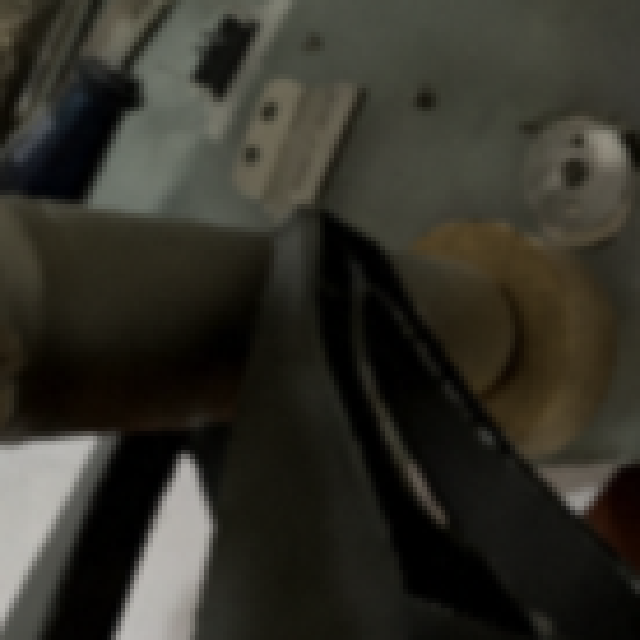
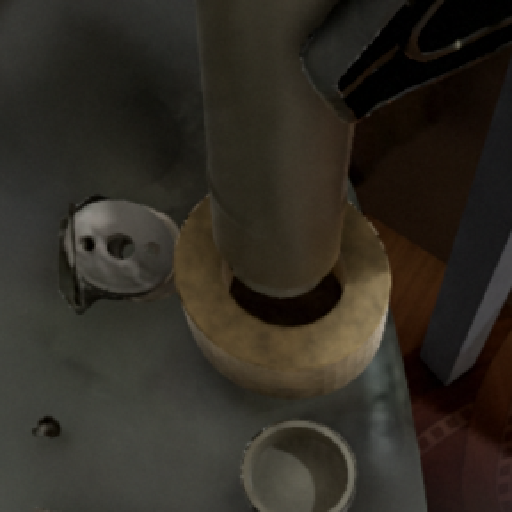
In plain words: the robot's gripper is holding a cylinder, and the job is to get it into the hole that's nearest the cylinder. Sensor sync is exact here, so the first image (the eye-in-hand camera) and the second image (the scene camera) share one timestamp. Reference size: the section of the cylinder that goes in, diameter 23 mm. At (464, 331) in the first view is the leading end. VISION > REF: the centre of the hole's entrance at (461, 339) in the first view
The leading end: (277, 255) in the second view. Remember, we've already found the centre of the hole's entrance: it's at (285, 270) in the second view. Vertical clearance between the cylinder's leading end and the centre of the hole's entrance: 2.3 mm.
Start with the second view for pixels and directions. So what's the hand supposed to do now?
Swing the cylinder's tail end 4° left and 8° to the near side, pivoting on its leading end. Move the cylinder 1.3 mm right and 1.8 mm to the near side. Then guide it straight in.
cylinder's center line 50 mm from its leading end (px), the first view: (298, 326)
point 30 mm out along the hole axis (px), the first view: (353, 321)
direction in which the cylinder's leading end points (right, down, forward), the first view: [0.45, -0.07, 0.89]
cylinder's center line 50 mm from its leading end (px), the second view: (282, 46)
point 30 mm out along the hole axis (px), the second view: (277, 186)
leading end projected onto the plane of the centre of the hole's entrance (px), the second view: (277, 261)
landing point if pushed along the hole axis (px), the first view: (471, 332)

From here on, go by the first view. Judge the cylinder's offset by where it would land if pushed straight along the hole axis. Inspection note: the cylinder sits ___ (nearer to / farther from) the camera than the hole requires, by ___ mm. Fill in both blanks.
Nearer to, 1.8 mm

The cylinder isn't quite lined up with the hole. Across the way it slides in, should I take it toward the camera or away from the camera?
away

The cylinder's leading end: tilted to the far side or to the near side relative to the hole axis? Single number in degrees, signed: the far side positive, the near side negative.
8
